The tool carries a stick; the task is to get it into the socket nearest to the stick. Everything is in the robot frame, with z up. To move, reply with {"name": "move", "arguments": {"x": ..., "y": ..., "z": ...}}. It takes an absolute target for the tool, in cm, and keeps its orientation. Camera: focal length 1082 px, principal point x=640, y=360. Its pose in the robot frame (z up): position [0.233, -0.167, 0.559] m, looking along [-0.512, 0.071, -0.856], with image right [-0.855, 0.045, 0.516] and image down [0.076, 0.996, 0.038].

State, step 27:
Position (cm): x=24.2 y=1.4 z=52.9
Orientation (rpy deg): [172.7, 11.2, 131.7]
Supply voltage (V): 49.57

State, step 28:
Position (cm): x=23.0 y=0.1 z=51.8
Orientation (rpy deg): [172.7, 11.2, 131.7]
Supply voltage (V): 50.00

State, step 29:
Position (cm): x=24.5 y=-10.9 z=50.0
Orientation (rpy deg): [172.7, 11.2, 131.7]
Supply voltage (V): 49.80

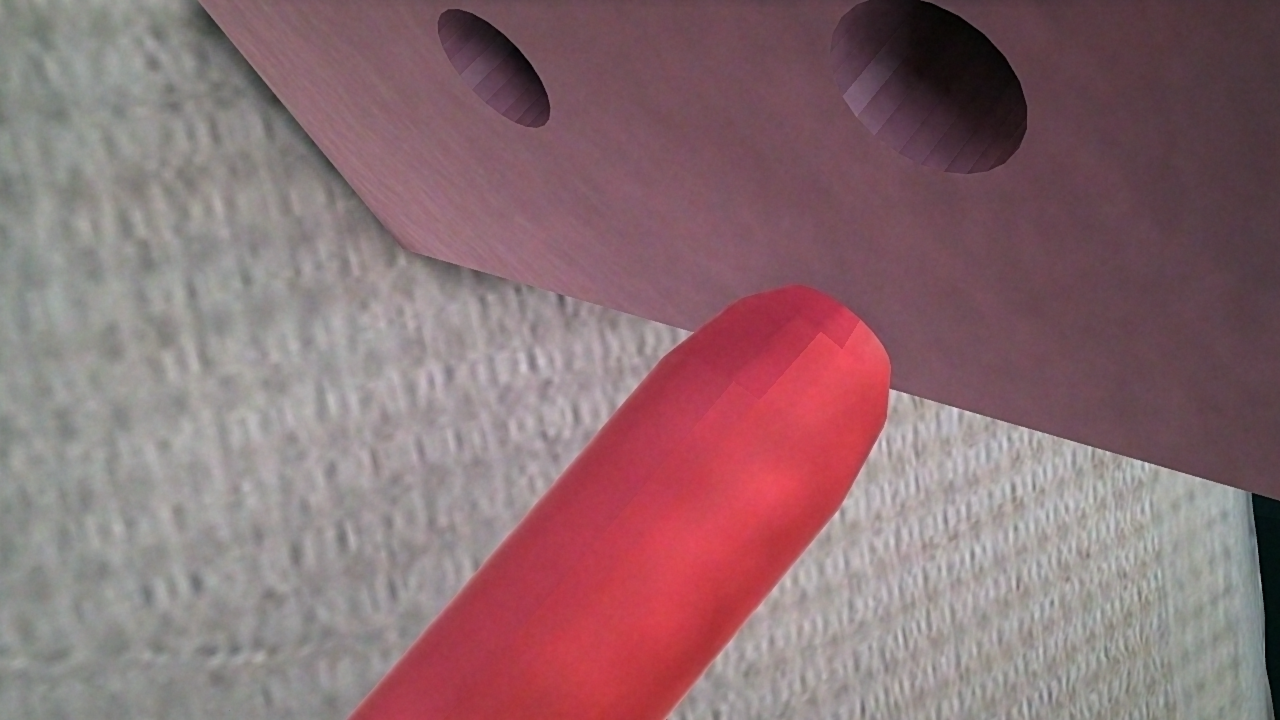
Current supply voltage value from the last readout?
49.80 V

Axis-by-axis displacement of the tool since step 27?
x=0.3 y=-12.3 z=-2.9

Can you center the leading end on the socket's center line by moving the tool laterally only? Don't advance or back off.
{"name": "move", "arguments": {"x": 24.9, "y": -11.3, "z": 49.9}}
